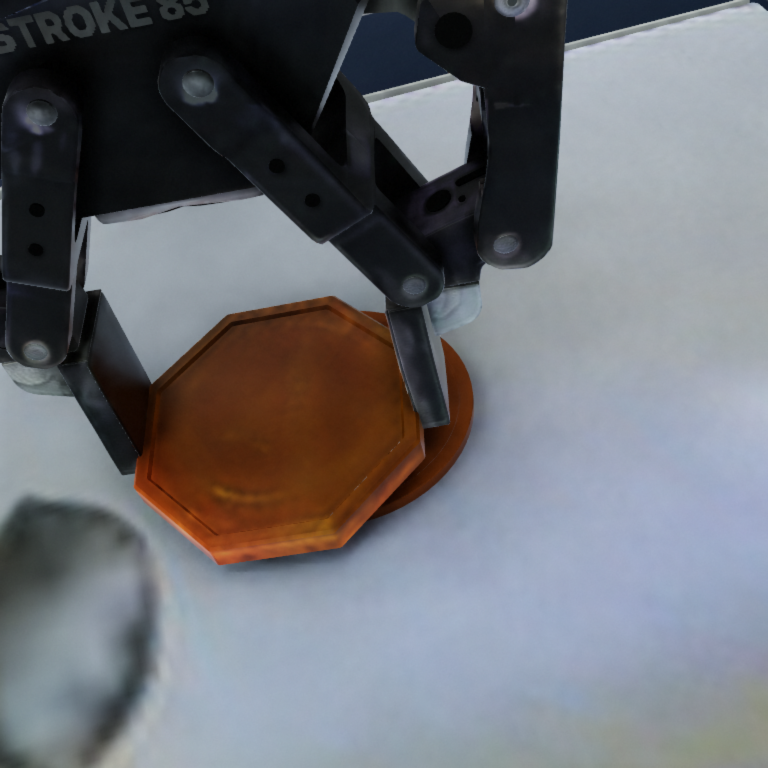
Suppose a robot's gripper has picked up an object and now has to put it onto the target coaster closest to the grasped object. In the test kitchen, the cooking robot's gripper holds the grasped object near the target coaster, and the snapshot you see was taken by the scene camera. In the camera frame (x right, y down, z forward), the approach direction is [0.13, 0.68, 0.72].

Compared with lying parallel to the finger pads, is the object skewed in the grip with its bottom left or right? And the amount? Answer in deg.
0°
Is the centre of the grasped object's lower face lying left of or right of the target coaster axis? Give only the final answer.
left
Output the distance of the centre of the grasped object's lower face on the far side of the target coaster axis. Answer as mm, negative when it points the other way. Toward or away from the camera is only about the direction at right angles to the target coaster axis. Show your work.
Bottom at (284, 431), target coaster at (332, 405)
Gap along the axis ≈ 8.3 mm
Pushed straight on, it lands at (291, 455)
Its miss has a component of 37.8 px towards the camera
Scale that way ≈ 3.15 px/mm
Offset = 37.8 / 3.15 = 12.0 mm
Final answer: -12.0
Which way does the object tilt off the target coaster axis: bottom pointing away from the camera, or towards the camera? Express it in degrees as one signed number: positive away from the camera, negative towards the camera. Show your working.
If it were straight, the object would be seen about 43° from end-on
It's seen about 39° from end-on
Its top leans 43 - 39 = 4° towards the camera, so its bottom points away from the camera
Final answer: 4
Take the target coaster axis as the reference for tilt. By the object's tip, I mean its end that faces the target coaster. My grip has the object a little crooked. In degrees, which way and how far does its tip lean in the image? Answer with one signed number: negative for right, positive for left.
-5°
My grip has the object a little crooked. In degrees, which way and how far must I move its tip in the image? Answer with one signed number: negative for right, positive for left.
5°
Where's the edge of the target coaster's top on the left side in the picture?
(193, 442)
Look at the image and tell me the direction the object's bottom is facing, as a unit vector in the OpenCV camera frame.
[0.20, 0.60, 0.78]
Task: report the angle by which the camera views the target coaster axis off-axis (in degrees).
44°
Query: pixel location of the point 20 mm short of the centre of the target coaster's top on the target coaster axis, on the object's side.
(317, 345)
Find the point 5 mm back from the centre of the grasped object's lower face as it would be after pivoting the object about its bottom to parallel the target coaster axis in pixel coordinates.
(279, 416)
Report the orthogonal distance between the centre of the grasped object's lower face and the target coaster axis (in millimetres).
17.1 mm
